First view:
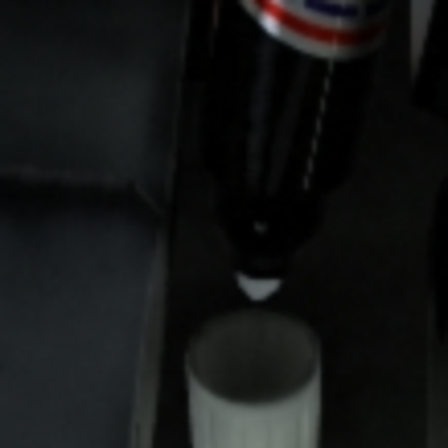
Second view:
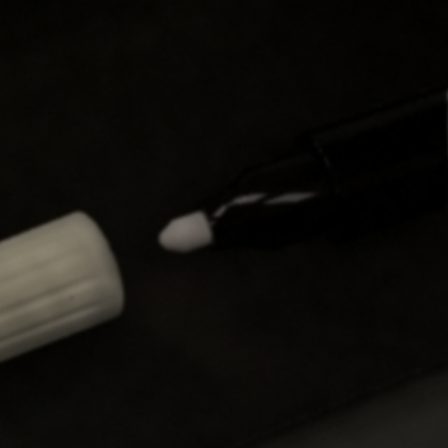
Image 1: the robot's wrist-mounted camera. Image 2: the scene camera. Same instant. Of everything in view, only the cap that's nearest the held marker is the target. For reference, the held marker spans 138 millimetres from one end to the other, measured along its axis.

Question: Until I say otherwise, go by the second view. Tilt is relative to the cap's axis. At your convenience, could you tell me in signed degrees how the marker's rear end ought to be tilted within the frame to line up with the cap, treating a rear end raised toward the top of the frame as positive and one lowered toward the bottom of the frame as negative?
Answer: +3°

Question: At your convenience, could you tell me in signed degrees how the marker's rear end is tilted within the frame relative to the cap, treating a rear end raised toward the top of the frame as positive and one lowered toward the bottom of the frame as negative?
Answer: -3°

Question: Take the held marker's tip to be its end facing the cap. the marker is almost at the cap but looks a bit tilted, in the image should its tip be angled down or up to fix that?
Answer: its tip should be angled down.

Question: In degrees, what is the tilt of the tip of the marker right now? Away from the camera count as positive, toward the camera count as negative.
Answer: +6°
